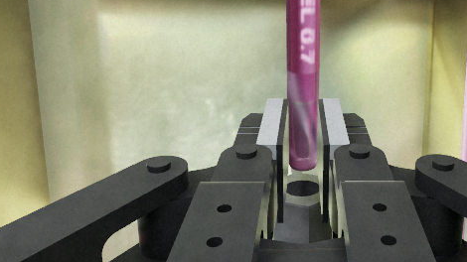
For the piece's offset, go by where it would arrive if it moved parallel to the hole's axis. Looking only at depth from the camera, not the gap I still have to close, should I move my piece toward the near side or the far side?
Toward the near side.
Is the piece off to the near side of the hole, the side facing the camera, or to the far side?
far
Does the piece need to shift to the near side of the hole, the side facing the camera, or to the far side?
near
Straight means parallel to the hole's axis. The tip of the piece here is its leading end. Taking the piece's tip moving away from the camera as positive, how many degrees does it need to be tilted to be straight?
-7°
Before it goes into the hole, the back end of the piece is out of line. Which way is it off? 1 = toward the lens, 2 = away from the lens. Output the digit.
1
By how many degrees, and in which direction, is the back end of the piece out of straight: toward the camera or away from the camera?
7°, toward the camera
